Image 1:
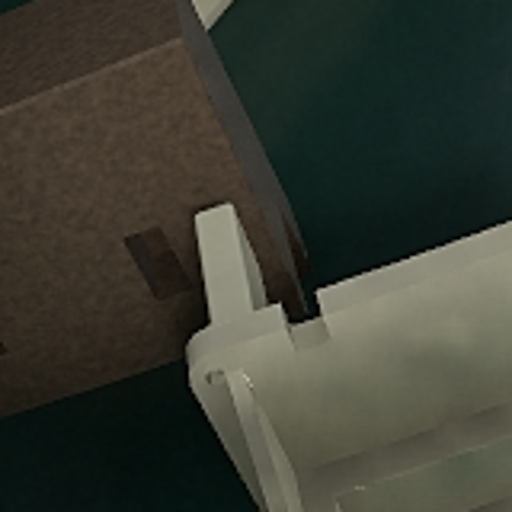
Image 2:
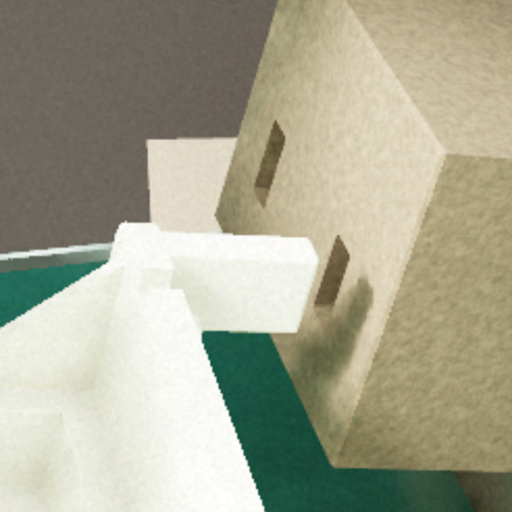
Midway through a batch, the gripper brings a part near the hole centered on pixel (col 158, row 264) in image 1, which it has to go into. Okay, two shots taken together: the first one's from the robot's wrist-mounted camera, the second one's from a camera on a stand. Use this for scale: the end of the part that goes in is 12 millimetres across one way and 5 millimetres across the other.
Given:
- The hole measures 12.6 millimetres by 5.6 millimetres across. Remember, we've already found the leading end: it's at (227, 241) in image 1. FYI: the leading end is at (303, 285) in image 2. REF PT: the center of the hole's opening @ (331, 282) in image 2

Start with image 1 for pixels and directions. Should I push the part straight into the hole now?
Not yet. Shift the part 9.4 mm left and 10.1 mm away from the camera. Then guide it straight in.
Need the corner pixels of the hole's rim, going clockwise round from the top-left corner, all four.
(121, 238), (159, 224), (193, 288), (157, 301)
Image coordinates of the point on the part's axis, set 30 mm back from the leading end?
(261, 420)
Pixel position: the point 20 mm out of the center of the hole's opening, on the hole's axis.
(169, 364)
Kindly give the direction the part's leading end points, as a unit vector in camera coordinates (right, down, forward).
[-0.09, -0.50, 0.86]
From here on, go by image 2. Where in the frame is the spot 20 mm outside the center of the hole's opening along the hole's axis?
(192, 274)
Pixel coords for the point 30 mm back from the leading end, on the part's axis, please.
(76, 277)
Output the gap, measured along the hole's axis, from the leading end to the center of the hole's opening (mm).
9.9 mm
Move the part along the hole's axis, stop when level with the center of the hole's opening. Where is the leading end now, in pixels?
(374, 289)
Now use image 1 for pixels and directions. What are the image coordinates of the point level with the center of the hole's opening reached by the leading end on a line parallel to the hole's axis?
(218, 196)
